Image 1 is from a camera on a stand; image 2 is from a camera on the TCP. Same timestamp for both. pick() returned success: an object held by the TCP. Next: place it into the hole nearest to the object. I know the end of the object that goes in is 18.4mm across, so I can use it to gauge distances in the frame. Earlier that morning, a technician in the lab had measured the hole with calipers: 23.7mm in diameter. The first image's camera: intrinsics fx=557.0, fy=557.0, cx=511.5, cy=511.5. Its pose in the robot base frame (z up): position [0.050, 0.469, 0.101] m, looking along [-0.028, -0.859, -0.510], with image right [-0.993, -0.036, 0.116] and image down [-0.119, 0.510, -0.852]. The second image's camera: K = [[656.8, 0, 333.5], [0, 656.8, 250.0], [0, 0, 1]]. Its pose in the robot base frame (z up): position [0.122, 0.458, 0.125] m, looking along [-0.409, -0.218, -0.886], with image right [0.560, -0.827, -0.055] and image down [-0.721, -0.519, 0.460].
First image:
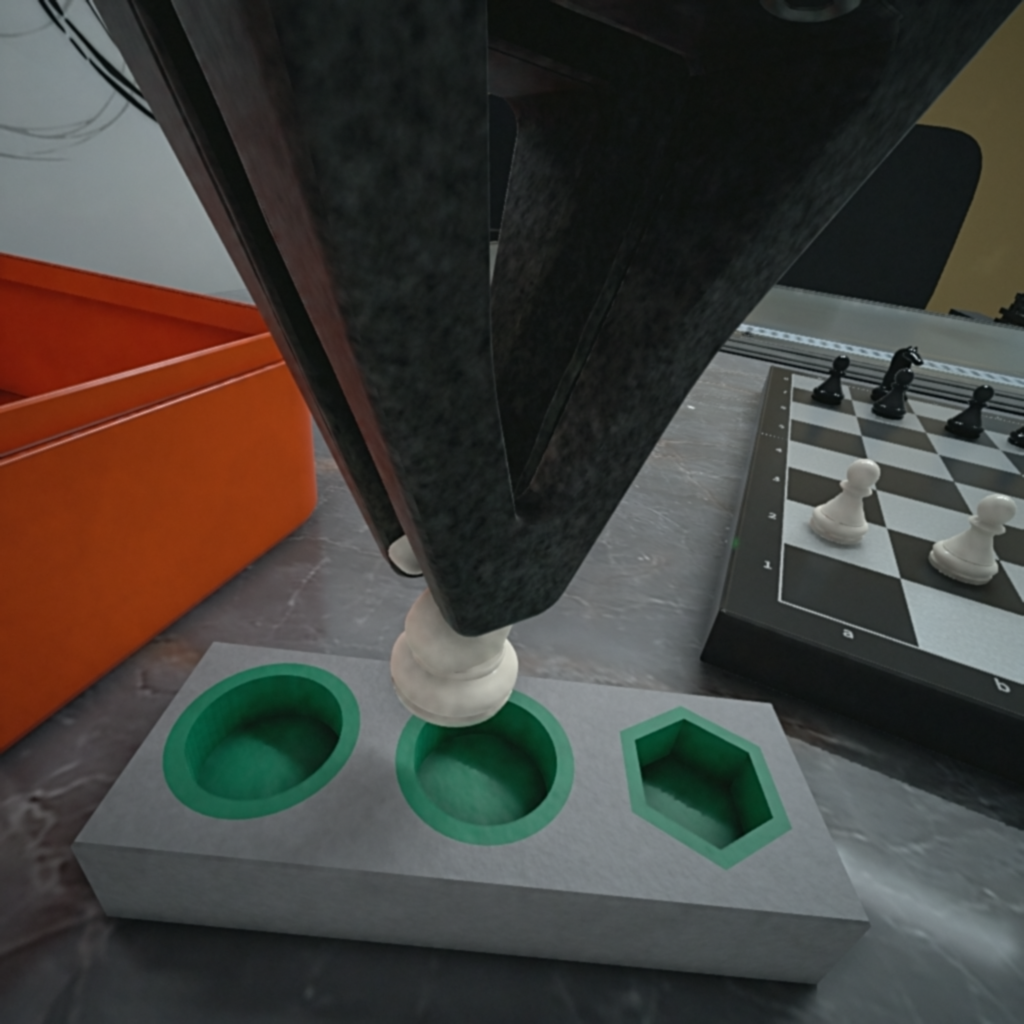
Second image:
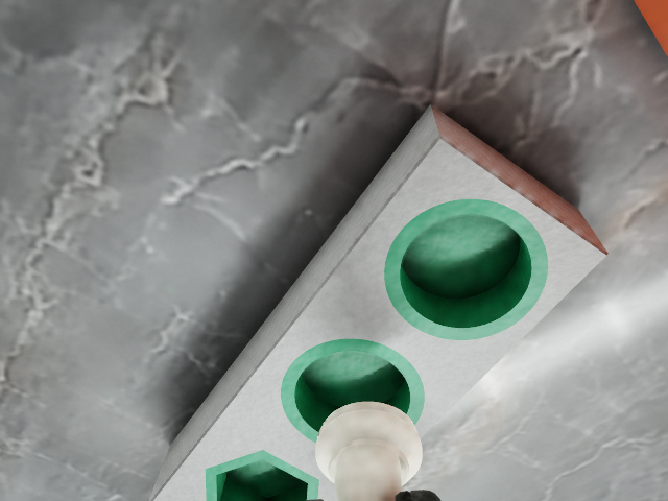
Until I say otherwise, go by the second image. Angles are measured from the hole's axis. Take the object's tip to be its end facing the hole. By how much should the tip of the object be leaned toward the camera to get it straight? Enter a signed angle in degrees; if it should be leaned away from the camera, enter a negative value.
-4°
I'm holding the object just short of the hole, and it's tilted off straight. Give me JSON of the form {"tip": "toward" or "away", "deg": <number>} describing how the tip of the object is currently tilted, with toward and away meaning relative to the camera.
{"tip": "toward", "deg": 4}
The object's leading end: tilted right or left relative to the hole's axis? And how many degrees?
Left, 1 degree
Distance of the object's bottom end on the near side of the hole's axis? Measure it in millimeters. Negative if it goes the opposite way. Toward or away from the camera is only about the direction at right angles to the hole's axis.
6
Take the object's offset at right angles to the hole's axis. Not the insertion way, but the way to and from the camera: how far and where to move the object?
6 mm farther from the camera
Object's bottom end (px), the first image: (452, 681)
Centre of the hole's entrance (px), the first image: (486, 754)
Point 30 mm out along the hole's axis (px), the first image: (506, 616)
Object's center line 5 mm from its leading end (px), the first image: (456, 656)
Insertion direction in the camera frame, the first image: [-0.12, 0.85, 0.51]
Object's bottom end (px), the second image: (368, 435)
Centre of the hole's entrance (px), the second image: (352, 398)
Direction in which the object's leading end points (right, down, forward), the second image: [0.04, -0.52, 0.85]
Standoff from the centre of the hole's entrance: 17 mm
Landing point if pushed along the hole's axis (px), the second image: (369, 376)
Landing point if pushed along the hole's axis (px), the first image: (445, 752)
